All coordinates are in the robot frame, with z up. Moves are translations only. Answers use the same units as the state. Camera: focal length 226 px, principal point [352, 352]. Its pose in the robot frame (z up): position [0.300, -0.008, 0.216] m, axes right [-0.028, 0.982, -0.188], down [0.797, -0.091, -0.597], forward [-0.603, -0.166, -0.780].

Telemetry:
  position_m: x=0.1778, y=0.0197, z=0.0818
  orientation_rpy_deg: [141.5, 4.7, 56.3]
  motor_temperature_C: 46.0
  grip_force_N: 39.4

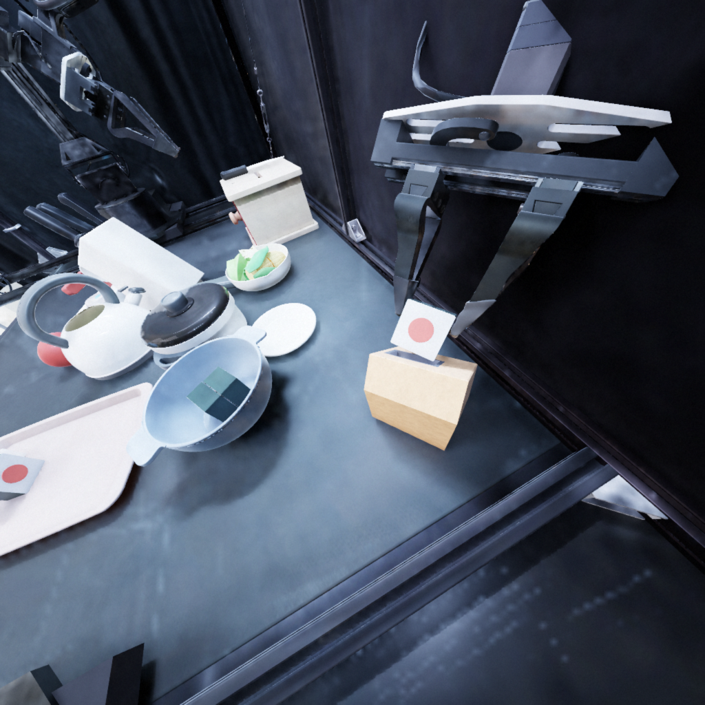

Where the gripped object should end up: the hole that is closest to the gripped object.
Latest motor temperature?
46.0 C

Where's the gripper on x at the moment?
0.1778 m

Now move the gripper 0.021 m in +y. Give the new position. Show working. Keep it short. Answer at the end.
Now at x=0.1778, y=0.0197, z=0.0818
Move by x=0.0000, y=0.0210, z=0.0000
x: 0.1778 + 0.0000 = 0.1778
y: 0.0197 + 0.0210 = 0.0407
z: 0.0818 + 0.0000 = 0.0818
Answer: x=0.1778, y=0.0407, z=0.0818
